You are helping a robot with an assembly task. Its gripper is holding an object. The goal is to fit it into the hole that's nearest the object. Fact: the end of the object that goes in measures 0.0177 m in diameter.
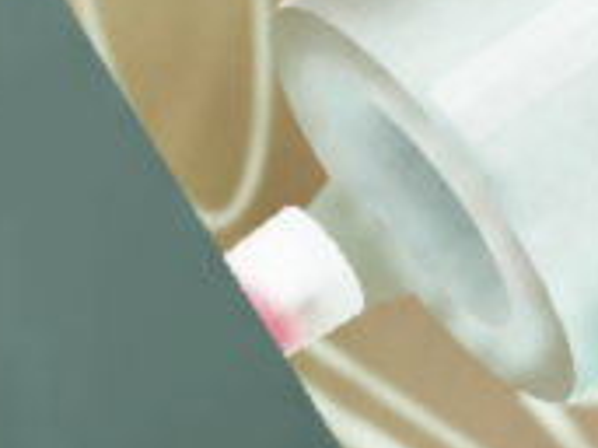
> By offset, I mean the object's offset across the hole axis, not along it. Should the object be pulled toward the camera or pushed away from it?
pulled
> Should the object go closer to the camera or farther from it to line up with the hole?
Closer
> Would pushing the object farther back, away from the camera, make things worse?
Yes
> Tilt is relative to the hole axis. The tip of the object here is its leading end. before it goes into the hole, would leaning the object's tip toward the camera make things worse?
no
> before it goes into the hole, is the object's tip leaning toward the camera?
no
